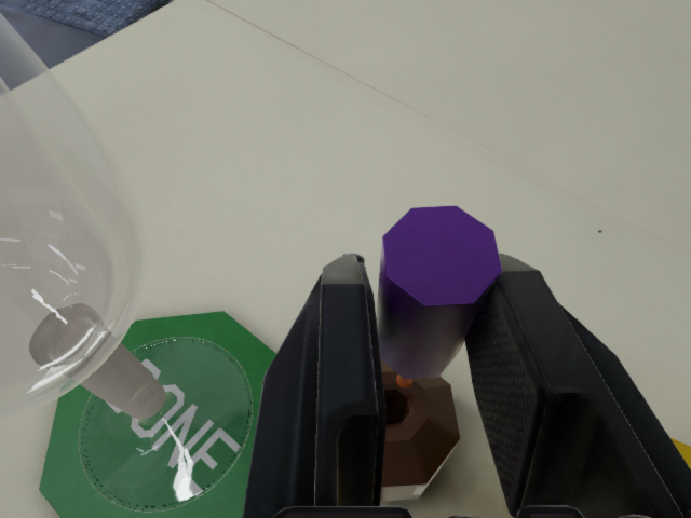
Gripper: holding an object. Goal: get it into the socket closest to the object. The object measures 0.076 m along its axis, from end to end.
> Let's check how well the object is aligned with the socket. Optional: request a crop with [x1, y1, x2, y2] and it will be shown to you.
[310, 350, 450, 490]
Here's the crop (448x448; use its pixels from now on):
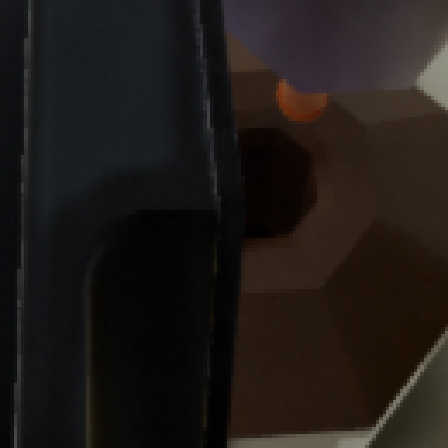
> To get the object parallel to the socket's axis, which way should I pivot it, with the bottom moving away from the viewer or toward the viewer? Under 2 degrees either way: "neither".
toward
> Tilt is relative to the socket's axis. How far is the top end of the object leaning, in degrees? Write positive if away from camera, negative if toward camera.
-4°
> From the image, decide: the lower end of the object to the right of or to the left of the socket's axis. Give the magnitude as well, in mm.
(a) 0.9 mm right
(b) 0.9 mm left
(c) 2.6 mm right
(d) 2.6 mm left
c
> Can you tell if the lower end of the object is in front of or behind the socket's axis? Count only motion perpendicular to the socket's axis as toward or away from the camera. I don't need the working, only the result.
behind
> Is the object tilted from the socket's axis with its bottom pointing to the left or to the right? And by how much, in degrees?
left, 2 degrees
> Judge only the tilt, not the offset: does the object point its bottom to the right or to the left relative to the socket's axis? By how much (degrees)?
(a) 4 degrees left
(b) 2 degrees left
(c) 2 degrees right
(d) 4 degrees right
b
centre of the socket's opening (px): [260, 177]
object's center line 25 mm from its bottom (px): [325, 15]
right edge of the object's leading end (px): [324, 107]
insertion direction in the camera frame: [0.04, 0.54, 0.84]
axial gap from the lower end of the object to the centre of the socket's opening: 17.6 mm
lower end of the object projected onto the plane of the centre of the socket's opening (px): [290, 161]
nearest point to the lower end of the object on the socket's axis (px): [268, 120]
